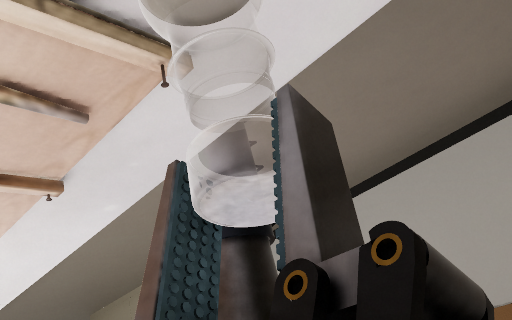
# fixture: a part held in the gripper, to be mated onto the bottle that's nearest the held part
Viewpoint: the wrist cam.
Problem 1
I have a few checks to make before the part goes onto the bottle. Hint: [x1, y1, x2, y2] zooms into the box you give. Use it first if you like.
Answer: [110, 30, 330, 250]
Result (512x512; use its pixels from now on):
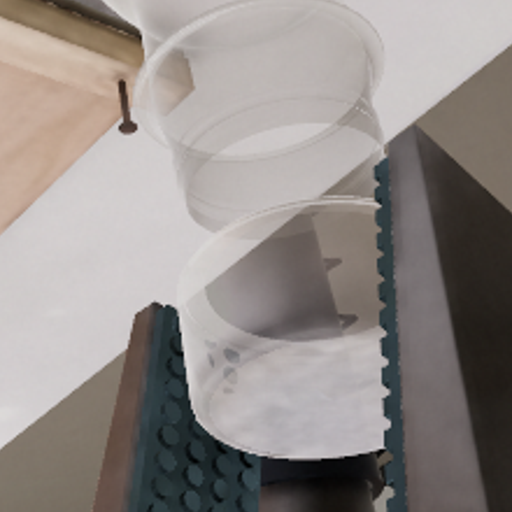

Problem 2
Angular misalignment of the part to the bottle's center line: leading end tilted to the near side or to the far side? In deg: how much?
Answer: far side, 8°

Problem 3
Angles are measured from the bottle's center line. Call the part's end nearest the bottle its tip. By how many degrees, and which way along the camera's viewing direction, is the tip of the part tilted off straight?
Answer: 8° away from the camera
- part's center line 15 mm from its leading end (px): (331, 369)
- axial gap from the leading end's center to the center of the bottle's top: 21 mm

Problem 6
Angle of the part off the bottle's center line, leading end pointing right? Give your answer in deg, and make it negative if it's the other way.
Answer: 6

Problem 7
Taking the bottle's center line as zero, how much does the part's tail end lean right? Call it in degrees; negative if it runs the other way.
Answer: -6
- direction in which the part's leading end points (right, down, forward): [-0.12, -0.83, 0.54]
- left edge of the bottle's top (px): (179, 196)
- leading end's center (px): (319, 281)
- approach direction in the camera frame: [-0.24, -0.88, 0.42]

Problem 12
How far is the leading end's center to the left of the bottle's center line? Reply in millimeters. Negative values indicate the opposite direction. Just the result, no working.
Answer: -1
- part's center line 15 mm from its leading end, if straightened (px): (343, 372)
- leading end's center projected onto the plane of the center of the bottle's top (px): (289, 166)
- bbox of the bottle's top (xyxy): [179, 103, 385, 226]
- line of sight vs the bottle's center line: 58°
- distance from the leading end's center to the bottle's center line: 1 mm
